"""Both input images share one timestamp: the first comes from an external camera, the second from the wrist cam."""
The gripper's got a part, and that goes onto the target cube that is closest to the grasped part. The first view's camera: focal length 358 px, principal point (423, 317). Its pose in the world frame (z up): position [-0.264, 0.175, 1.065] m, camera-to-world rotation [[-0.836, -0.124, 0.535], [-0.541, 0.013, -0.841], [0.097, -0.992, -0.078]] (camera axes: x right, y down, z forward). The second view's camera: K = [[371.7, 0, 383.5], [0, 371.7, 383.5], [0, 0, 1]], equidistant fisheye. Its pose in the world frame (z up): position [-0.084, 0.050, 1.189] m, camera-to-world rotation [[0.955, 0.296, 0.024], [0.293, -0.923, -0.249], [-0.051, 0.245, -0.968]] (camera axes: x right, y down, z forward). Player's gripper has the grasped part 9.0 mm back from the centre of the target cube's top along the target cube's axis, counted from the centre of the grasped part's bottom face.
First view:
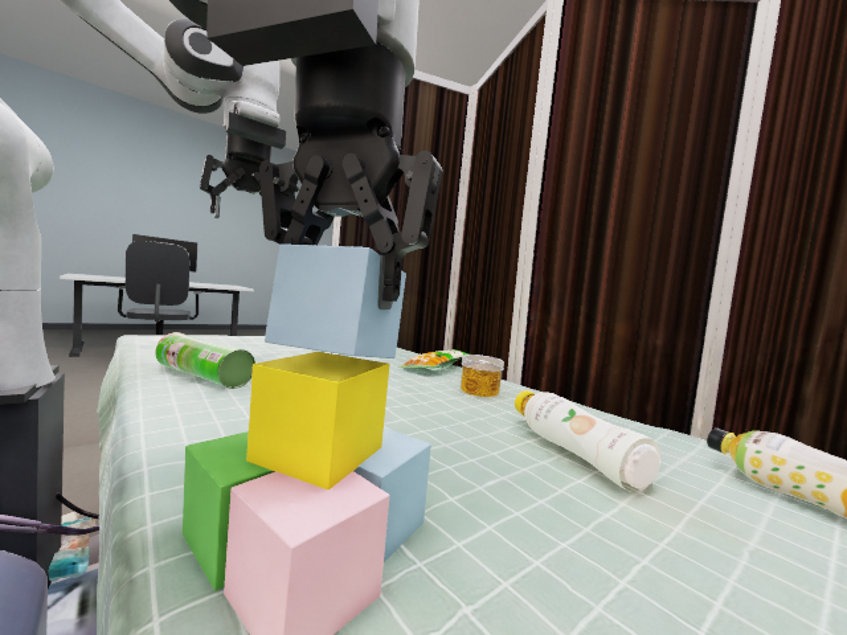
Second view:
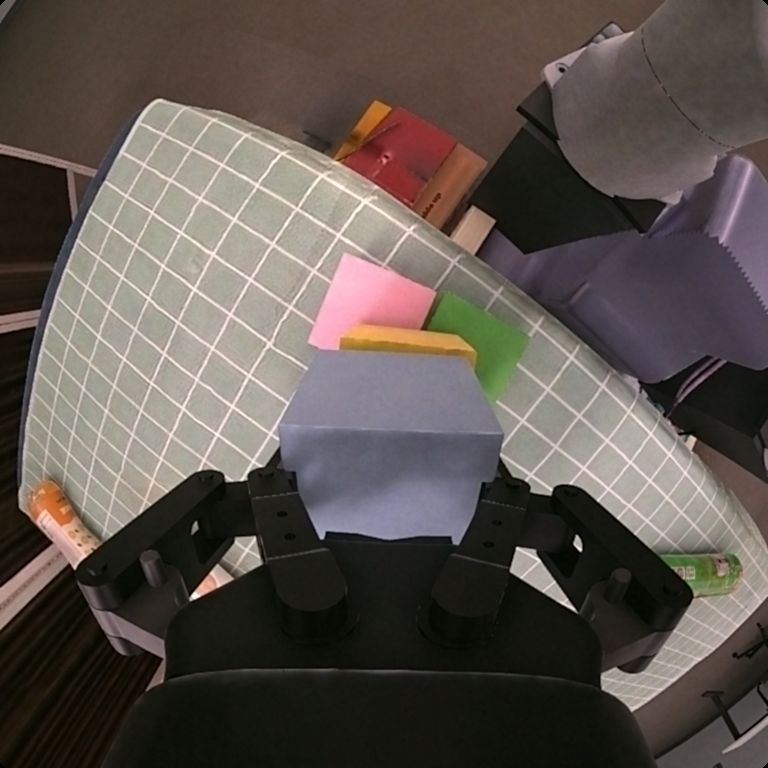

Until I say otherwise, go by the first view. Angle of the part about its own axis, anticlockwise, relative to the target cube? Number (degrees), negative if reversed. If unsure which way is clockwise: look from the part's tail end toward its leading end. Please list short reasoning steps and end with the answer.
Across its leading end, its midline runs from (294, 346) to (377, 358)
Matched to the target cube, that would run from (296, 346) to (376, 357)
So it's rolled about 3° anticlockwise
=> 3
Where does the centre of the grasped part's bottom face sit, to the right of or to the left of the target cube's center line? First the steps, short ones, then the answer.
Leading end at (334, 352), target cube at (326, 363)
Gap along the axis ≈ 9.0 mm
Pushed straight on, it lands at (333, 364)
Its miss has a component of 7.0 px to the right
Scale that way ≈ 1.39 px/mm
Offset = 7.0 / 1.39 = 5.0 mm
=> right
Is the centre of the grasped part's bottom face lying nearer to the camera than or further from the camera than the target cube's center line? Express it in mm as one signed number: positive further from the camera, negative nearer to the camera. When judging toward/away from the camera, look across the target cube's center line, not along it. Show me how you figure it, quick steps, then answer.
The first view: leading end at (334, 352), target cube at (326, 363)
The second view: leading end at (390, 417), target cube at (401, 410)
Let g be the gap along the axis, d the offset away from the first view's camera, and s the offset to the right in the first view
s ≈ 5.0 mm
In the first view it looks 8.2 mm out along the axis: 0.98 g + 0.22 d = 8.2
In the second view it looks 3.4 mm out along the axis: 0.31 g + 0.82 d + 0.47 s = 3.4
Solving: g = 8.8 mm, d = -2.1 mm
=> -2.1
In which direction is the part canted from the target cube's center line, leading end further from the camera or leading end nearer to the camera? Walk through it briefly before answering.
If it were straight, the part would be seen about 79° from end-on
It's seen about 88° from end-on
Its tail end leans 88 - 79 = 9° further from the camera, so its leading end points nearer to the camera
=> nearer
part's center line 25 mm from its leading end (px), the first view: (339, 318)
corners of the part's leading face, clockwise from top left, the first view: (262, 343), (320, 348), (395, 359), (354, 356)
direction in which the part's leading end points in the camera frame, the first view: [-0.12, 0.99, -0.10]
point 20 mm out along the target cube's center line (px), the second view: (400, 423)
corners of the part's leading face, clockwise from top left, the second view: (318, 348), (468, 355), (450, 474), (324, 468)
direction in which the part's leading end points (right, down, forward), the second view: [0.03, -0.41, 0.91]
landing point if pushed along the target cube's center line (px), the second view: (390, 411)
